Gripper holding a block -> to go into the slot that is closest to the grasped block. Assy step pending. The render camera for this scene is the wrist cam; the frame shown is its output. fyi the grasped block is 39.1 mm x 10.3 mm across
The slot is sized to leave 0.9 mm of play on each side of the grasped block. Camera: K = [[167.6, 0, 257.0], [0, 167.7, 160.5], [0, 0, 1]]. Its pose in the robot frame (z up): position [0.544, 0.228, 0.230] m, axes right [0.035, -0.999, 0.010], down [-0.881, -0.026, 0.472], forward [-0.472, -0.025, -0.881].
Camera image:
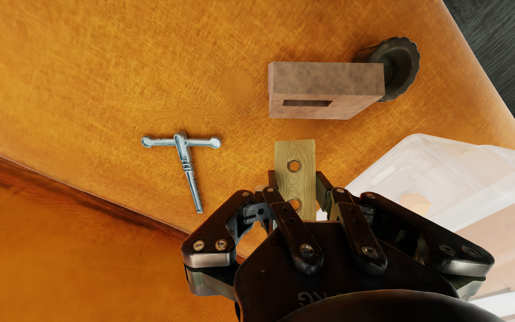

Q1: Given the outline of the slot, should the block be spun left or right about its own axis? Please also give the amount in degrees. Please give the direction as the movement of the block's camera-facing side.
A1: right, 18°
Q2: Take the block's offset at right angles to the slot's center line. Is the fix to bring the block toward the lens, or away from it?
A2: Toward the lens, 23.8 mm.
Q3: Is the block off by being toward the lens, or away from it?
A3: Away from the lens, 23.8 mm.
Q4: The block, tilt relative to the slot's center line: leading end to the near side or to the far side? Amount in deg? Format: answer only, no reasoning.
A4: far side, 1°
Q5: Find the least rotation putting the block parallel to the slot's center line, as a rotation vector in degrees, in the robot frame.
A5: [0, -1, 0]
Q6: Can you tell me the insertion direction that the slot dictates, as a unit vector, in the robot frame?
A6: [0.83, 0.00, -0.56]
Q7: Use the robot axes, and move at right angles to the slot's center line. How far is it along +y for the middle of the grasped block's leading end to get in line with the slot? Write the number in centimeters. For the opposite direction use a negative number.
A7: -0.42
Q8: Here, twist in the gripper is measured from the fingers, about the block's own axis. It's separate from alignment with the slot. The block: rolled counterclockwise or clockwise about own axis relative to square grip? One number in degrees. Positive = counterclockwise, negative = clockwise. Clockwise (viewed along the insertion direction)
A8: 18
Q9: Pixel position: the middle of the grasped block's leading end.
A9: (294, 141)
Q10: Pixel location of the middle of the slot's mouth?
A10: (306, 103)
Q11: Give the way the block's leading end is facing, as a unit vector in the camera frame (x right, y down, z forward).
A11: [0.02, -0.99, 0.12]
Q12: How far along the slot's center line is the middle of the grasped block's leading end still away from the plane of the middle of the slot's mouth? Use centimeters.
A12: 2.81 cm
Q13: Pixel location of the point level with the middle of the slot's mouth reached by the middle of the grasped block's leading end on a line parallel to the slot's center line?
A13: (294, 114)
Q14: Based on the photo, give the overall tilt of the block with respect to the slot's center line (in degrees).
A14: 1°
